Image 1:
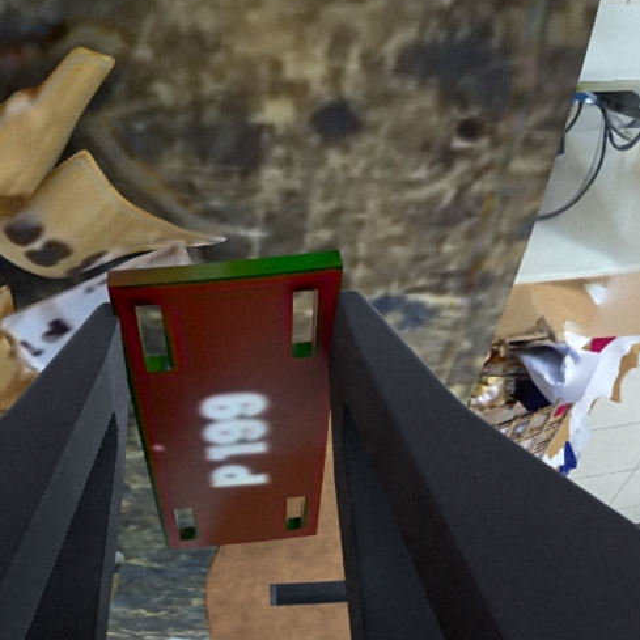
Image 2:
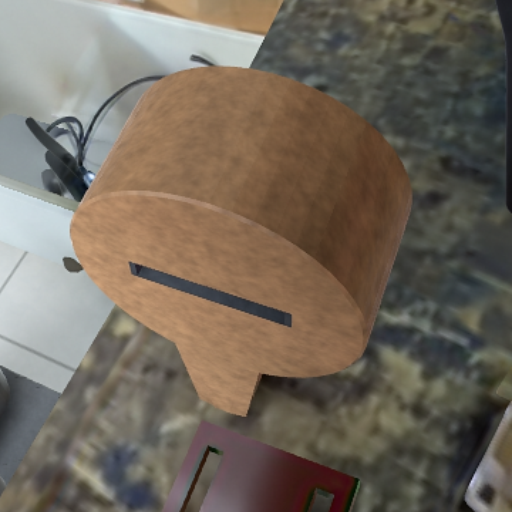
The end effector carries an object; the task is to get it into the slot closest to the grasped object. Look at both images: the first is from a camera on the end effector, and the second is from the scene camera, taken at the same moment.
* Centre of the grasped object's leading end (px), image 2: [277, 450]
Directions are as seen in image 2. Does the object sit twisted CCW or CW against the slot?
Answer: It sits twisted 6° CCW.
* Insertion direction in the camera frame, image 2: [0.45, -0.75, 0.48]
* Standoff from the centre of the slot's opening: 23 mm
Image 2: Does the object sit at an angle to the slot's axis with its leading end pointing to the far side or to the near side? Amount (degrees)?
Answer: 0 deg
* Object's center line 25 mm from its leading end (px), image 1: [237, 480]
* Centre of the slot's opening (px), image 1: [350, 590]
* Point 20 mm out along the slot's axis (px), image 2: [167, 381]
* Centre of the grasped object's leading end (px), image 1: [241, 537]
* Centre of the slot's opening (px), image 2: [207, 293]
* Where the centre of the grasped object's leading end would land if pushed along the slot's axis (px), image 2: [317, 340]
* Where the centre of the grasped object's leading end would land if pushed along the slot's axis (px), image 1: [245, 578]
